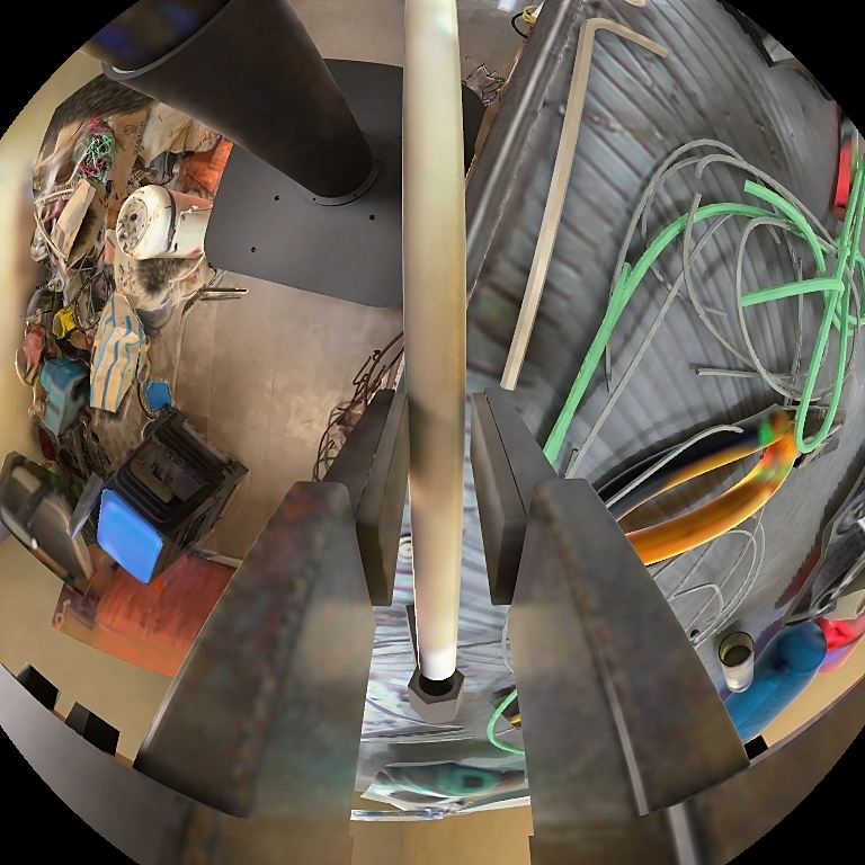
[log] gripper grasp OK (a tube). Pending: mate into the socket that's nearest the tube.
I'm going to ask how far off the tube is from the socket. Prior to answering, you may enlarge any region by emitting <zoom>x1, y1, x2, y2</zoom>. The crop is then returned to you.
<zoom>380, 570, 530, 720</zoom>
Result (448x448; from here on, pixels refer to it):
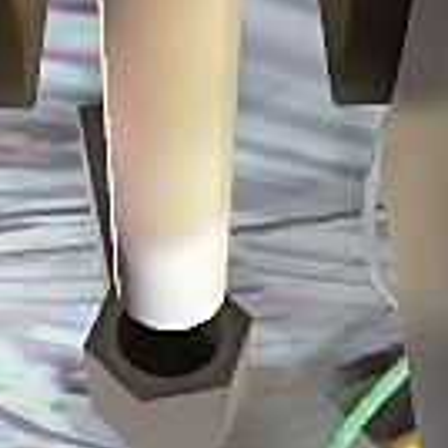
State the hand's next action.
Tilt the tube's back end 4° nearer to the camera, pivoting on its leading end. Move the tube 1.5 mm further from the camera. Then push it straight in.
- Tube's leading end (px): (171, 289)
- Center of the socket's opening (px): (168, 332)
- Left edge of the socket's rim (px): (114, 332)
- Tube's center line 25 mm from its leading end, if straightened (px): (170, 190)
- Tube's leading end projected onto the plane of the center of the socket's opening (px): (171, 341)
